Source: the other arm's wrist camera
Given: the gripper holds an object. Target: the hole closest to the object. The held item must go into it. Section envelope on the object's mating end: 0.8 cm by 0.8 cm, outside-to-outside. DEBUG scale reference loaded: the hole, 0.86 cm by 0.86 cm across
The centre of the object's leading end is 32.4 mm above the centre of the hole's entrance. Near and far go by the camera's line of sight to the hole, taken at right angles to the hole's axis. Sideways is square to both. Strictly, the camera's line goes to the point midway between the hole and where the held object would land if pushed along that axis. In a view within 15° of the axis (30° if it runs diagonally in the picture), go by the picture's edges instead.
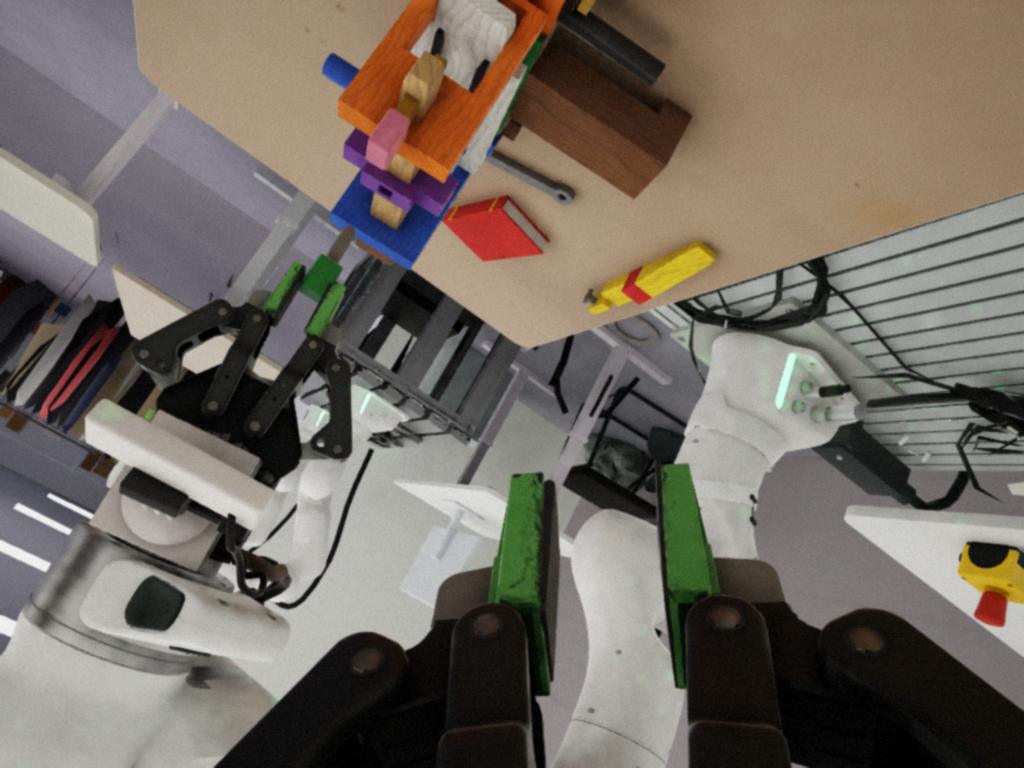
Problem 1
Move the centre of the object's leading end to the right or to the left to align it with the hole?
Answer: right
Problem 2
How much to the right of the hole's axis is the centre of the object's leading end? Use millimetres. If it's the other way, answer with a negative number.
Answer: -4.8
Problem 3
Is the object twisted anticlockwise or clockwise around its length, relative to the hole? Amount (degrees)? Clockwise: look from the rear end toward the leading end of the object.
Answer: Hard to tell from this view: somewhere between 24° clockwise and 11° anticlockwise. A closer look or another angle would help.
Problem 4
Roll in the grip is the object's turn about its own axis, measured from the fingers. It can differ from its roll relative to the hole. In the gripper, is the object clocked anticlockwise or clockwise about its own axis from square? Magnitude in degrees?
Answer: Can't tell exactly from this view: probably between 24° clockwise and 12° anticlockwise. A closer look or another angle would help.
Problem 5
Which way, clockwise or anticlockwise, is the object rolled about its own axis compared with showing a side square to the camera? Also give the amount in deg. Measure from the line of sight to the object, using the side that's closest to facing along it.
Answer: Can't tell exactly from this view: somewhere between 19° clockwise and 16° anticlockwise. A closer look or another angle would help.
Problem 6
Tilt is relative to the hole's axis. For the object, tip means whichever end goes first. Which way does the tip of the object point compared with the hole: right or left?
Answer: Left
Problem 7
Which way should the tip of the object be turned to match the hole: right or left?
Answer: Right
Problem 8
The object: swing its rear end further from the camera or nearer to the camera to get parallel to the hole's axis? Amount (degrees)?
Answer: further, 4°
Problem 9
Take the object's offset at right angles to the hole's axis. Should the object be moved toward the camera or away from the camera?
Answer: toward the camera
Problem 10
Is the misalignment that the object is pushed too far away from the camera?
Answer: Yes
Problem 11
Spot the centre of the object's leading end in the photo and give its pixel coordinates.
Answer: (351, 228)
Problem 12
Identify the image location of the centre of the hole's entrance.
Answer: (385, 191)
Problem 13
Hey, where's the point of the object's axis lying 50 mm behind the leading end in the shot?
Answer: (312, 291)
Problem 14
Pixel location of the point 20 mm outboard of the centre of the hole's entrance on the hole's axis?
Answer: (369, 215)
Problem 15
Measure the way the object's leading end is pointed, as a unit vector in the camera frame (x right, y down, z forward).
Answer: [0.39, -0.85, 0.35]
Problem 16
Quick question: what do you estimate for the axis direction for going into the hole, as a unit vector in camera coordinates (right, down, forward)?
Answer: [0.45, -0.84, 0.31]
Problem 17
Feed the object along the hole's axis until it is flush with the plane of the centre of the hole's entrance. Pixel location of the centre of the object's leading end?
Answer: (377, 189)
